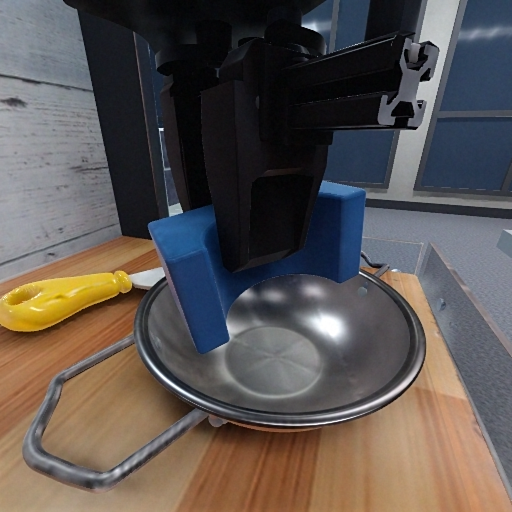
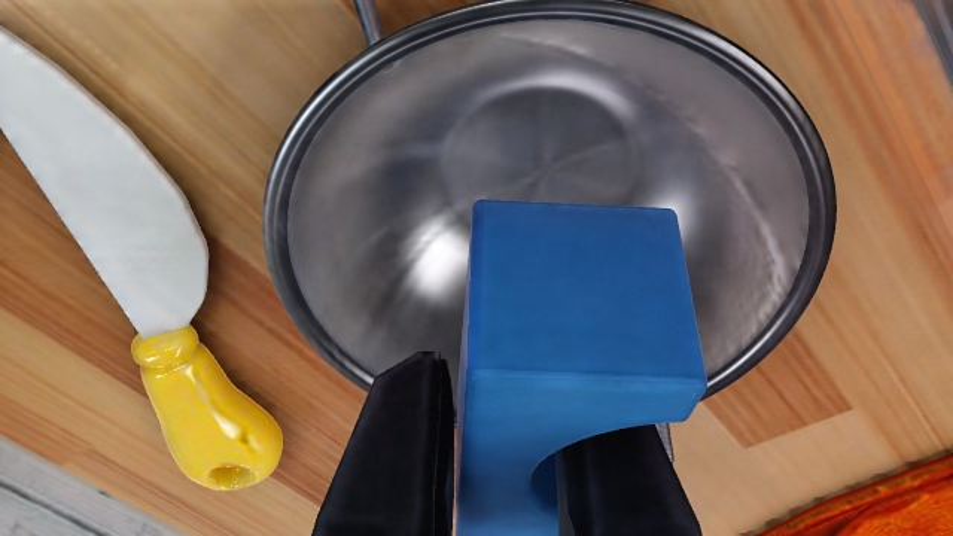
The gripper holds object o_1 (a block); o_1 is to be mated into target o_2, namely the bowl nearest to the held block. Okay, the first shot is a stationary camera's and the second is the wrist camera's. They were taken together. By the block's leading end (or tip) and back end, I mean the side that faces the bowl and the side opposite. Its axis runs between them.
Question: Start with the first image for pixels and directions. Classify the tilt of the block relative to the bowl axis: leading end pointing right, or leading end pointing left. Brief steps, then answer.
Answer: Leading end at (266, 288)
10 mm back along its center line: (263, 263)
If it were straight, that would be at (267, 262)
The difference has a component of 4.2 px left
At about 3.0 px/mm, that's 4.2 / 3.0 = 1.4 mm
Its back end leans asin(1.4 / 10) = 8° that way, so its leading end points right
Answer: right
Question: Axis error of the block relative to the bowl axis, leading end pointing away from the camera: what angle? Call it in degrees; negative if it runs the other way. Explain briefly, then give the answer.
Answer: If it were straight, the block would be seen about 60° from end-on
It's seen about 54° from end-on
Its back end leans 60 - 54 = 6° towards the camera, so its leading end points away from the camera
Answer: 6
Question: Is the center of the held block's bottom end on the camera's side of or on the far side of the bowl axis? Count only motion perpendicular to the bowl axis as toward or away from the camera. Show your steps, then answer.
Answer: The first image: leading end at (266, 288), bowl at (276, 296)
The second image: leading end at (551, 315), bowl at (544, 268)
Let g be the gap along the axis, d the offset away from the first image's camera, and s the offset to the right in the first image
s ≈ -3.6 mm
In the first image it looks 2.8 mm out along the axis: 0.85 g + 0.53 d + 0.01 s = 2.8
In the second image it looks 8.2 mm out along the axis: 0.67 g - 0.49 d - 0.56 s = 8.2
Solving: g = 6.0 mm, d = -4.3 mm
Answer: camera's side
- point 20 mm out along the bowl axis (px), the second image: (548, 354)
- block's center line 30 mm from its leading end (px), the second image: (558, 481)
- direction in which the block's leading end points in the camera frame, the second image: [0.02, -0.79, 0.61]
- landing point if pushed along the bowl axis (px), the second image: (549, 291)
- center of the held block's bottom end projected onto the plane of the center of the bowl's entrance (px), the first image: (266, 302)
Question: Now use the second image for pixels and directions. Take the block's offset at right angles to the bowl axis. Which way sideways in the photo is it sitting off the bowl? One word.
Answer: right
